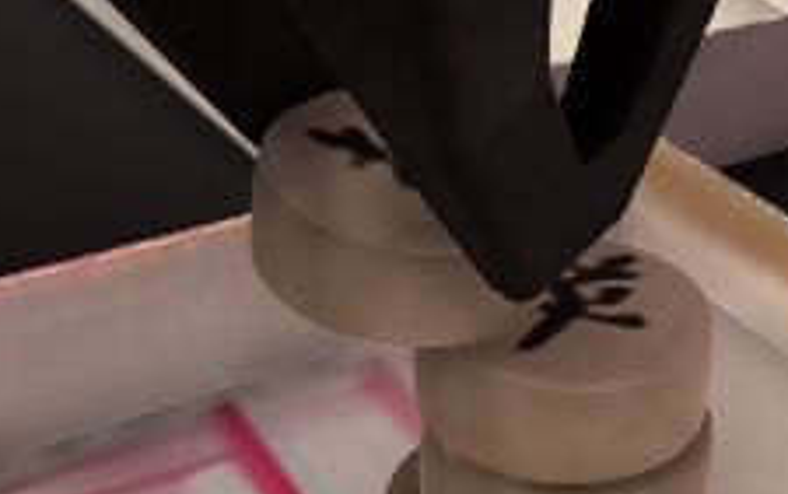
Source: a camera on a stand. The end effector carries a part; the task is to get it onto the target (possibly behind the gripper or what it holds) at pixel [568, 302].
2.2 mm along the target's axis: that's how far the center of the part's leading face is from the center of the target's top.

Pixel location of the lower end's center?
[403, 260]

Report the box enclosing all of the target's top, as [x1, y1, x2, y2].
[418, 230, 716, 383]

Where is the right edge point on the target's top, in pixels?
[716, 308]

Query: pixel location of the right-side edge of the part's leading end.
[552, 278]

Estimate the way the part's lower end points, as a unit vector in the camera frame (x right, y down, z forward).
[-0.21, 0.84, 0.49]

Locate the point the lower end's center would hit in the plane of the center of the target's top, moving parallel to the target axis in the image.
[403, 281]

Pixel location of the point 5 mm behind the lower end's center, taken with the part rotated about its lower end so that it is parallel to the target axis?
[405, 210]

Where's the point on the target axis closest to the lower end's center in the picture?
[570, 280]

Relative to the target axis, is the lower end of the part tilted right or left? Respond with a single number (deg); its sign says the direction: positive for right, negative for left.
-5

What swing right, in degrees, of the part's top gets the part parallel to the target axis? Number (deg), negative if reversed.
-5

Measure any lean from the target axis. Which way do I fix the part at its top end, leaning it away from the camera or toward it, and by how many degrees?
Away from the camera, 5°

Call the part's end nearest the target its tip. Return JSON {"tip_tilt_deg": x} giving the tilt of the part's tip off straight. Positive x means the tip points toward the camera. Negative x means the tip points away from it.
{"tip_tilt_deg": -5}

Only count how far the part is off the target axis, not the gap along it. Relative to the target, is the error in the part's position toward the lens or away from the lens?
Away from the lens

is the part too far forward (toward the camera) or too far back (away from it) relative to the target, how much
too far back, 2.2 mm
